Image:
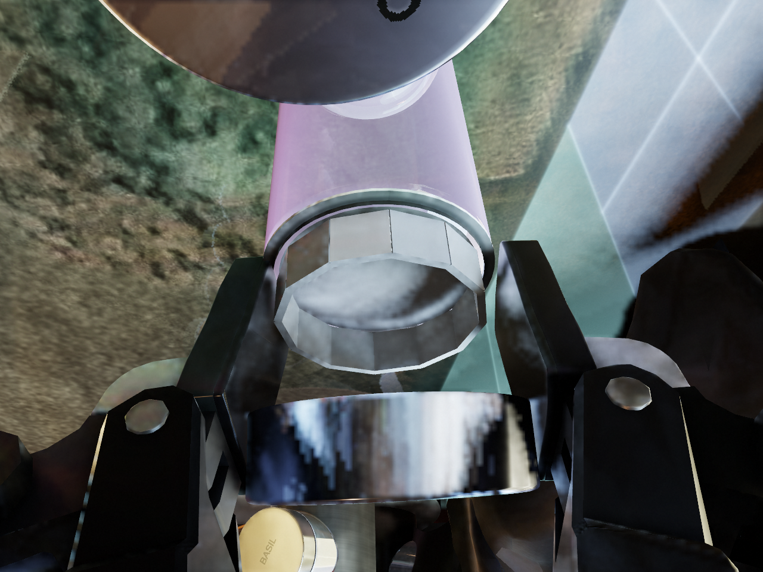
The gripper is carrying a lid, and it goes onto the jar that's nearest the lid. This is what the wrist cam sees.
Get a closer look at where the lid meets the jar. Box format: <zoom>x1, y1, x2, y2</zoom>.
<zoom>220, 150, 590, 520</zoom>
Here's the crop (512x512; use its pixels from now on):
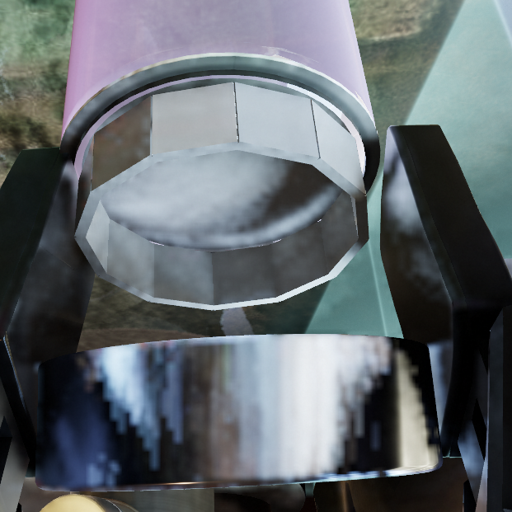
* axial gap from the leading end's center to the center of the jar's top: 17.1 mm
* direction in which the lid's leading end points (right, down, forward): [-0.05, -0.95, 0.31]
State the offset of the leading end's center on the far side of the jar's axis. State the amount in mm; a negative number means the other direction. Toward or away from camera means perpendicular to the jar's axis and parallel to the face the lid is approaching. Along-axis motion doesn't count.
-0.4
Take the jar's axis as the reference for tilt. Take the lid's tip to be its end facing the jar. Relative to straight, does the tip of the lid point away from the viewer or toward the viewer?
toward
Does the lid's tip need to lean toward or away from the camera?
It needs to lean away from the camera.
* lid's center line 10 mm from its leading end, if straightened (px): [238, 448]
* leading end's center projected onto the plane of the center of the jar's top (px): [226, 236]
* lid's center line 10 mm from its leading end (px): [238, 453]
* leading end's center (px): [233, 361]
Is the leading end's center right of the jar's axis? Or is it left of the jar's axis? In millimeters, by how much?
right, 0.4 mm
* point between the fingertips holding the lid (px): [227, 195]
